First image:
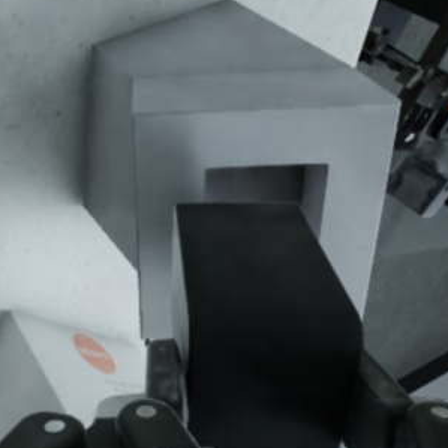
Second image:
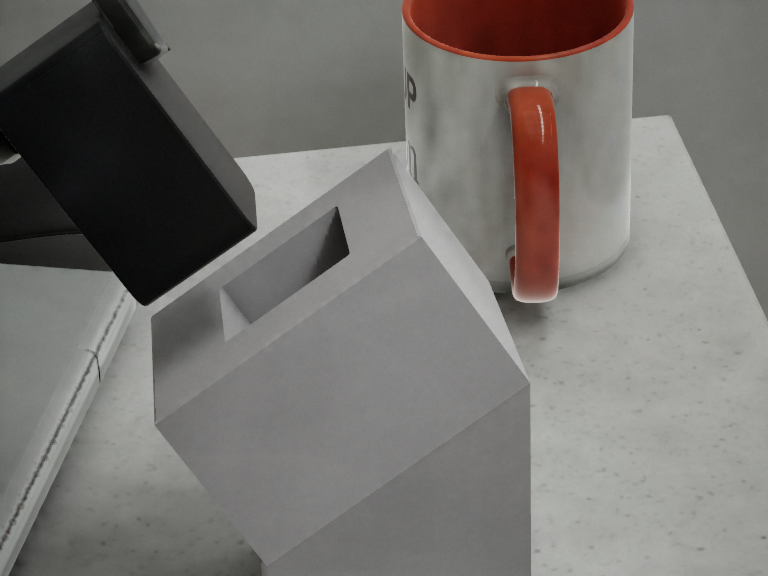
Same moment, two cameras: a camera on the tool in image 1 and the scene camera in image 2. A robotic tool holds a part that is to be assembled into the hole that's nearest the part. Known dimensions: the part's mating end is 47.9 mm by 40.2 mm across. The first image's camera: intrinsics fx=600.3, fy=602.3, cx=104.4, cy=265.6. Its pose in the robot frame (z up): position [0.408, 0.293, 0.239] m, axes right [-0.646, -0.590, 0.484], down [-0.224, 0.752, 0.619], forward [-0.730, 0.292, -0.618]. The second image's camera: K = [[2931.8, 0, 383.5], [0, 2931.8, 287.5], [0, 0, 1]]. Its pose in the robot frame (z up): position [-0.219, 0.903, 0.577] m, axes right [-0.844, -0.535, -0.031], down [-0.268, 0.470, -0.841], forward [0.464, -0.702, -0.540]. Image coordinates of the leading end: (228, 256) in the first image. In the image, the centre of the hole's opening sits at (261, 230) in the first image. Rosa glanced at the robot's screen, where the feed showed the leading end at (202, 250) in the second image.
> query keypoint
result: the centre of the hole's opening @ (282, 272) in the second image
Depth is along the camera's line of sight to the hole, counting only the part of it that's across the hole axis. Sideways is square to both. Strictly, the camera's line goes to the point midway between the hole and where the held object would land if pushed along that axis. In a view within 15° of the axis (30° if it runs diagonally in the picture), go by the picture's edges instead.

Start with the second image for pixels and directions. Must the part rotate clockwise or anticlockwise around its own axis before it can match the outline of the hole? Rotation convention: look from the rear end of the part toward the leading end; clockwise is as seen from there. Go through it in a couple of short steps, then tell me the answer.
Across its leading end, its midline runs from (146, 288) to (257, 211)
Matched to the hole, that would run from (146, 289) to (257, 210)
So it's rolled about 2° clockwise
Answer: Anticlockwise
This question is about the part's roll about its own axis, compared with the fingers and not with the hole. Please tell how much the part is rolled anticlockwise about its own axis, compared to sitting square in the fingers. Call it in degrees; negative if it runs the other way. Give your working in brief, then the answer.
Across its leading end, its midline runs from (146, 288) to (257, 211)
Square in the fingers, that would run from (146, 288) to (257, 210)
So it's rolled about 0°
Answer: 0
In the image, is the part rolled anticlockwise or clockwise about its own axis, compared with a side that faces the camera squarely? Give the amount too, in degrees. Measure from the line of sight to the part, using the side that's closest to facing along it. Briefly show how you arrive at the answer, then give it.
Across its leading end, its midline runs from (146, 288) to (257, 211)
Square to the camera, that would run from (147, 292) to (256, 208)
So it's rolled about 11° clockwise
Answer: 11 degrees clockwise
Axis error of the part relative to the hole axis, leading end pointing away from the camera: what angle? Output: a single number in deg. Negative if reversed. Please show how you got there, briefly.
Leading end at (202, 250)
50 mm back along its center line: (98, 116)
If it were straight, that would be at (98, 115)
The difference has a component of 0.2 px nearer to the camera
At about 0.66 px/mm, that's 0.2 / 0.66 = 0.3 mm
Its rear end leans asin(0.3 / 50) = 0° that way
Answer: 0
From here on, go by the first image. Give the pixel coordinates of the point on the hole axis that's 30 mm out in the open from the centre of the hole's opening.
(277, 269)
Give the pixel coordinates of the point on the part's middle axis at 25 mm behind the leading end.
(238, 295)
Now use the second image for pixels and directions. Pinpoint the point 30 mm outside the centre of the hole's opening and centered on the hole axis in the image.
(222, 192)
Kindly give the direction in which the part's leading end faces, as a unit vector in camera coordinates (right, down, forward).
[0.58, 0.76, 0.29]
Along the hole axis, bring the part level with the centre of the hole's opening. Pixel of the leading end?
(241, 301)
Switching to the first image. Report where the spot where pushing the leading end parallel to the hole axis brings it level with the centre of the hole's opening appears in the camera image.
(222, 232)
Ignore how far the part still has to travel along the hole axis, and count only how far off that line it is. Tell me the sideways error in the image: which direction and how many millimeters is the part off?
Left, 14.2 mm
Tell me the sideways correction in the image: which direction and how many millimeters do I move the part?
Right, 14.2 mm
